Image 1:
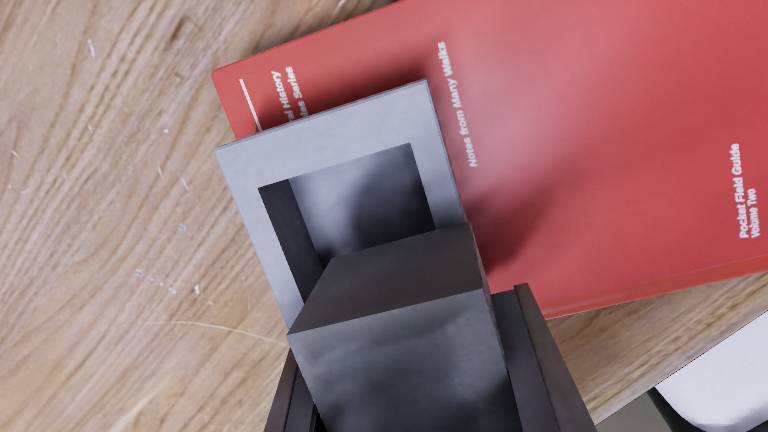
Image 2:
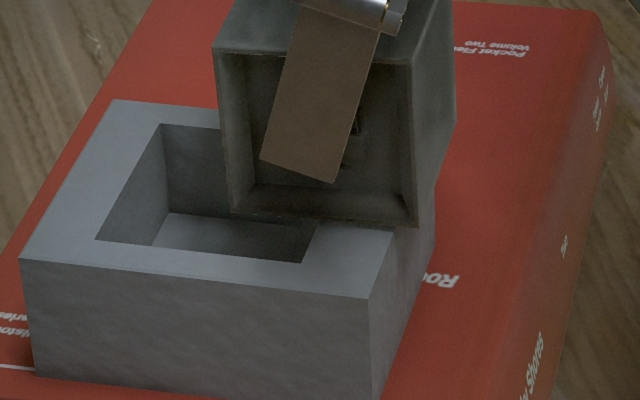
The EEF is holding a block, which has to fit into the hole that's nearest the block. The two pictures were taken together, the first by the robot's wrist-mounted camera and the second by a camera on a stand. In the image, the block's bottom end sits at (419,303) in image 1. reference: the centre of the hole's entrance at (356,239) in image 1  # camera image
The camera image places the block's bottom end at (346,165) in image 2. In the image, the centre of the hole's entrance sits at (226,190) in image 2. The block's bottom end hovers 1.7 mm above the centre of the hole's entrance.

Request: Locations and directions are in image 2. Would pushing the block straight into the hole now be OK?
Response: No. Move the block 34.1 mm to the left and 5.8 mm nearer to the camera. Then slide it straight in.
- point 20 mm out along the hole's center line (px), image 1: (347,261)
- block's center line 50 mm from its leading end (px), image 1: (411,388)
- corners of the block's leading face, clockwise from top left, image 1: (330,258), (469,220), (506,347), (375,375)
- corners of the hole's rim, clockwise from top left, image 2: (159,123), (353,142), (301,263), (93,239)
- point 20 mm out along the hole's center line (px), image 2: (221,130)
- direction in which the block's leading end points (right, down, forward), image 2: [0.07, 0.82, 0.58]
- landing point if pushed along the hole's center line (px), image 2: (346,170)
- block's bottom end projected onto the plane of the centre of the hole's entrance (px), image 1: (419,301)
